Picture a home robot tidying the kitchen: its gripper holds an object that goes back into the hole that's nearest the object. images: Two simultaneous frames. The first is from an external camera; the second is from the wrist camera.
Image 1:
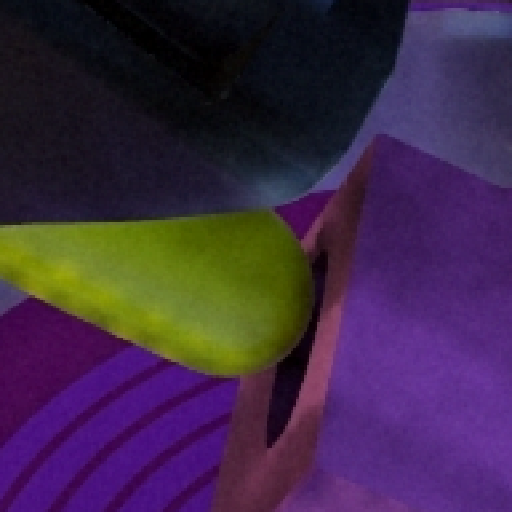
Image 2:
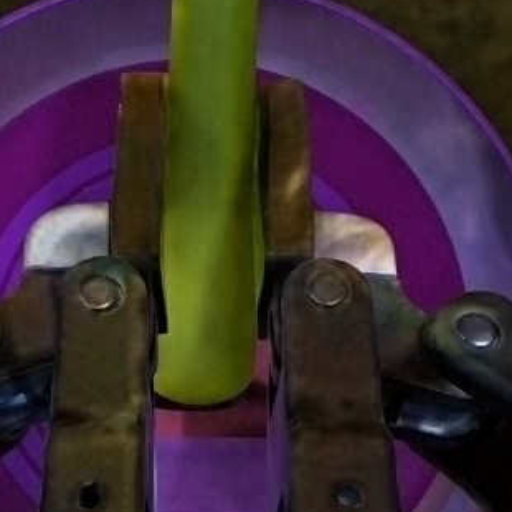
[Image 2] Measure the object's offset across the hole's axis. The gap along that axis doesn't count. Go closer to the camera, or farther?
Farther.

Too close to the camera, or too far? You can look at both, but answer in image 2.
Too close.

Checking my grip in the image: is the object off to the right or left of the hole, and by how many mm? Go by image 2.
Right, 1.9 mm
